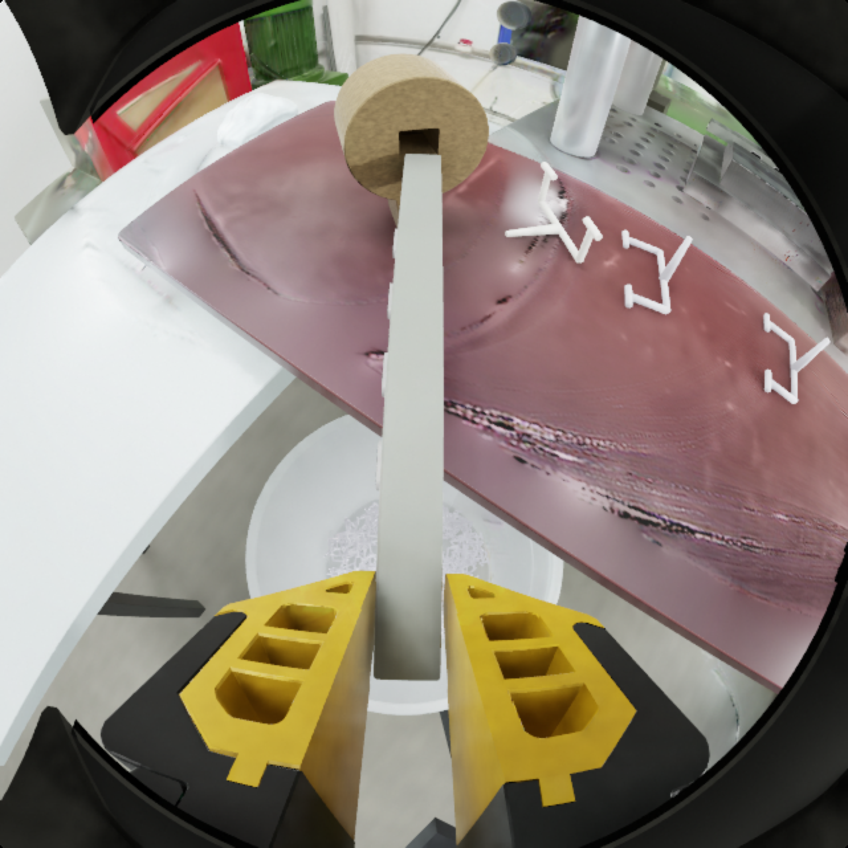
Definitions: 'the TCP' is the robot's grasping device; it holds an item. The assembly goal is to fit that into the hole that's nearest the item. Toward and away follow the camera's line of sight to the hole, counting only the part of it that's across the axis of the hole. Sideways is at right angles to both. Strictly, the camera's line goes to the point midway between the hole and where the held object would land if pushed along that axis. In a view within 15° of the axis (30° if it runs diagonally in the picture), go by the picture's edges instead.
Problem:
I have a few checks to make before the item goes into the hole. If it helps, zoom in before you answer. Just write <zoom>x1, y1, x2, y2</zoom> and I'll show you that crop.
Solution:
<zoom>360, 80, 530, 250</zoom>
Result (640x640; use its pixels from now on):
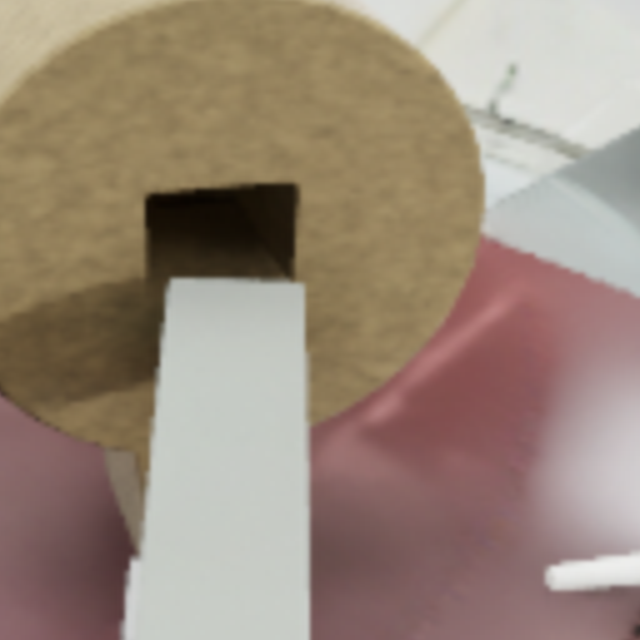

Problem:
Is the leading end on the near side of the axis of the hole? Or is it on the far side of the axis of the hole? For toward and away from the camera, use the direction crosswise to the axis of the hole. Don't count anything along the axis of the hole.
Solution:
Far side

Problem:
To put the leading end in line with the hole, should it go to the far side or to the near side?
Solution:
Near side

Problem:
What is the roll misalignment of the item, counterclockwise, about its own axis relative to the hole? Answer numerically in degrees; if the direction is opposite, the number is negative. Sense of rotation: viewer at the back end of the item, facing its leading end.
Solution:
0

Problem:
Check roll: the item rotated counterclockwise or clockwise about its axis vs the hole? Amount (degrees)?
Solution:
0°
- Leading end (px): (234, 319)
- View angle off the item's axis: 32°
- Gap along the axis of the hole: 5.2 mm
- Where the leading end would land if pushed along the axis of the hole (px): (223, 299)
